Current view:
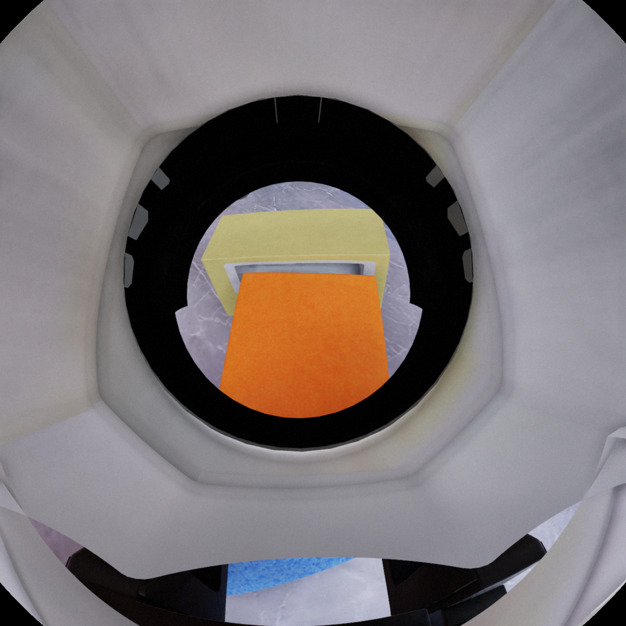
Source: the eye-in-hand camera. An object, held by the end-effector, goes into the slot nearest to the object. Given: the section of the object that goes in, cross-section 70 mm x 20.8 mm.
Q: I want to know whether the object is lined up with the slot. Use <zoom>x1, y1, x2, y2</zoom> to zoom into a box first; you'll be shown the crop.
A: <zoom>210, 200, 440, 430</zoom>
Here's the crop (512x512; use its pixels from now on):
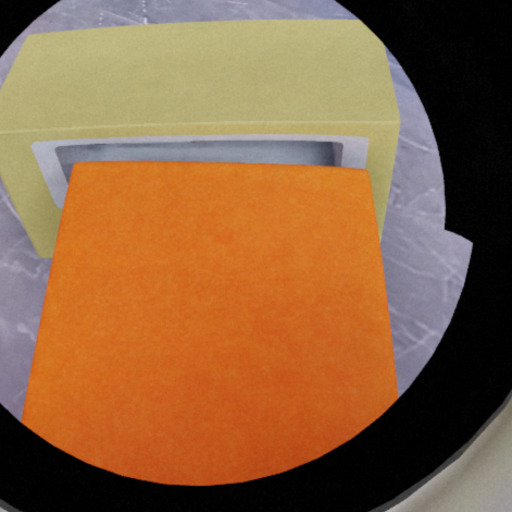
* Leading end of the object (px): [221, 188]
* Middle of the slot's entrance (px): [198, 172]
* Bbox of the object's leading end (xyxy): [75, 156, 368, 220]
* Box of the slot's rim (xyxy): [53, 139, 343, 204]
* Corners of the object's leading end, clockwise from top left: [75, 156], [368, 164], [354, 220], [88, 212]
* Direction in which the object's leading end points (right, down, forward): [0.03, -0.79, 0.61]
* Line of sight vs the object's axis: 47 degrees
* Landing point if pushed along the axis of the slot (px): [222, 173]
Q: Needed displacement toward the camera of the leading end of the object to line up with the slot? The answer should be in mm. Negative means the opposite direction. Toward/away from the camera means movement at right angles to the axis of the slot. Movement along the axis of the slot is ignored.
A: -1
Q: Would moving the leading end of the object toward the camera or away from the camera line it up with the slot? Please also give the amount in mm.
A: 1 mm away
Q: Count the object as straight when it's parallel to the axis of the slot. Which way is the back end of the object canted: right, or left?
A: It's canted right.
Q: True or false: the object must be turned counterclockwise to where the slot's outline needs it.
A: True
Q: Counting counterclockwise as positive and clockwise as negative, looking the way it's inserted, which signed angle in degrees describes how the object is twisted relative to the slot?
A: -5°
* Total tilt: 2 degrees
